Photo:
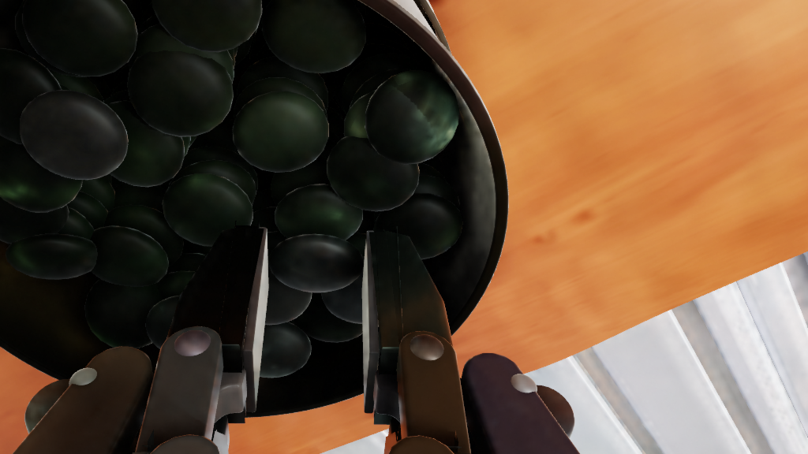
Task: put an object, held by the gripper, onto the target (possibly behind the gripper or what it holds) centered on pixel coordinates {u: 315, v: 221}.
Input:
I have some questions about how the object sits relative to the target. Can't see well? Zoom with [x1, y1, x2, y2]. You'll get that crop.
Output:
[210, 140, 380, 310]
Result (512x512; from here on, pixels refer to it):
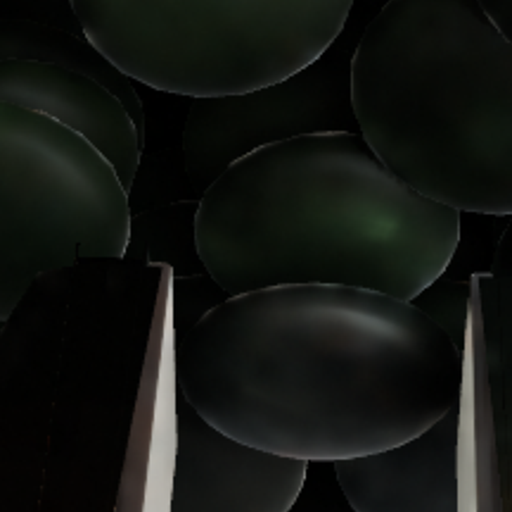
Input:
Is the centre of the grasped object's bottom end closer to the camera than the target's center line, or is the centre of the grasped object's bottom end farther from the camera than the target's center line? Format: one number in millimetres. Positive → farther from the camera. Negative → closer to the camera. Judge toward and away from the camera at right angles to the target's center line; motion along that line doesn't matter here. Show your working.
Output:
Leading end at (320,350), target at (316,245)
Gap along the axis ≈ 9.8 mm
Pushed straight on, it lands at (323,265)
Its miss has a component of 19.7 px farther from the camera
Scale that way ≈ 9.95 px/mm
Offset = 19.7 / 9.95 = 2.0 mm
Answer: 2.0
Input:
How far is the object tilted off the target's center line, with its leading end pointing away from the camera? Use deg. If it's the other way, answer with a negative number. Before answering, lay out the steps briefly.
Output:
If it were straight, the object would be seen about 42° from end-on
It's seen about 59° from end-on
Its tail end leans 59 - 42 = 17° farther from the camera, so its leading end points closer to the camera
Answer: -17
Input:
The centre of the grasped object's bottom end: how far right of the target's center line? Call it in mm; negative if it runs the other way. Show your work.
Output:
Leading end at (320,350), target at (316,245)
Gap along the axis ≈ 9.8 mm
Pushed straight on, it lands at (323,265)
Its miss has a component of 7.5 px right
Scale that way ≈ 12.98 px/mm
Offset = 7.5 / 12.98 = 0.6 mm
Answer: 0.6
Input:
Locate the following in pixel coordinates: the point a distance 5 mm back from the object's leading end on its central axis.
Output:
(318,408)
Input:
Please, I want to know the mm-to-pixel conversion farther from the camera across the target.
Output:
10.0
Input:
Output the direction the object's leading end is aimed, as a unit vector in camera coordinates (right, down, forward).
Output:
[-0.02, -0.84, 0.54]
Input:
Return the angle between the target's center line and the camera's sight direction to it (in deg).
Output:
40°
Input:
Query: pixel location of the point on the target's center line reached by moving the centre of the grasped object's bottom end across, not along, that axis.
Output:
(313,330)
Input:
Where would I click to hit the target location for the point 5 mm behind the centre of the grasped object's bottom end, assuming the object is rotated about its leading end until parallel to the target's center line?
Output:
(319,396)
